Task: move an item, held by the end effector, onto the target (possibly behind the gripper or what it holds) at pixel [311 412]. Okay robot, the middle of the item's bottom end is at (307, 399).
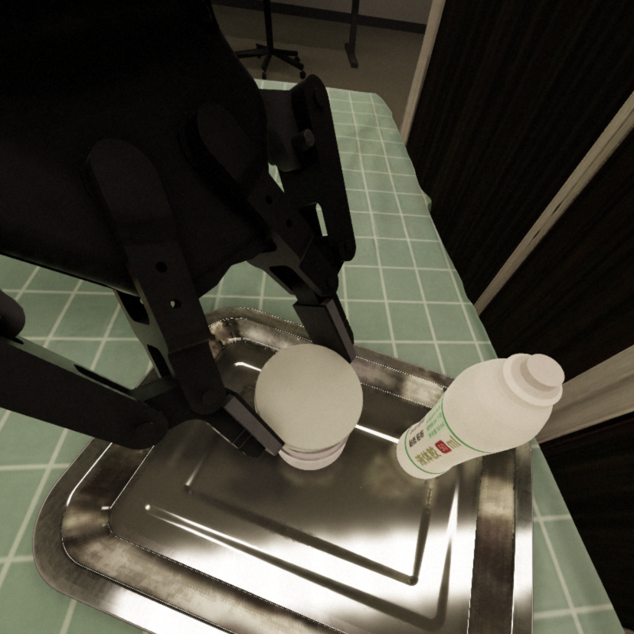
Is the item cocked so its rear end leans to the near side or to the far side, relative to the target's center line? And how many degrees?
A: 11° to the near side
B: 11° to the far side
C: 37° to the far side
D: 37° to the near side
A
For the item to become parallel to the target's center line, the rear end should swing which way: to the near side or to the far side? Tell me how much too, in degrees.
Far side, 11°
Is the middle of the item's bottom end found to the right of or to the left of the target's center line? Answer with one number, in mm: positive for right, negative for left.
-1.7
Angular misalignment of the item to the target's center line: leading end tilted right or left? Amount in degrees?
Left, 12°
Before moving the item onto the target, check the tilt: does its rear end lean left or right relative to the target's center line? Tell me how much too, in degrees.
Right, 12°
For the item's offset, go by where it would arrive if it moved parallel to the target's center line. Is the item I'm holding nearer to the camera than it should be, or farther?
It's farther than it should be.
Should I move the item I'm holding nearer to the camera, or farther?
I should move it nearer.
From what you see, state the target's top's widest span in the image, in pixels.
85 px
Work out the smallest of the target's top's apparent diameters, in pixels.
78 px
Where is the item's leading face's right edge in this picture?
(355, 401)
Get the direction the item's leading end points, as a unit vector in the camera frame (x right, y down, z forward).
[-0.31, 0.29, 0.90]
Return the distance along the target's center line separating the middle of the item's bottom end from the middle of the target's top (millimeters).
8.7 mm
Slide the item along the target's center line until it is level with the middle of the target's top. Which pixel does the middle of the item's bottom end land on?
(307, 405)
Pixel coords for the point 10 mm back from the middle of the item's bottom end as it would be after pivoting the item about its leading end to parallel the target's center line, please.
(307, 390)
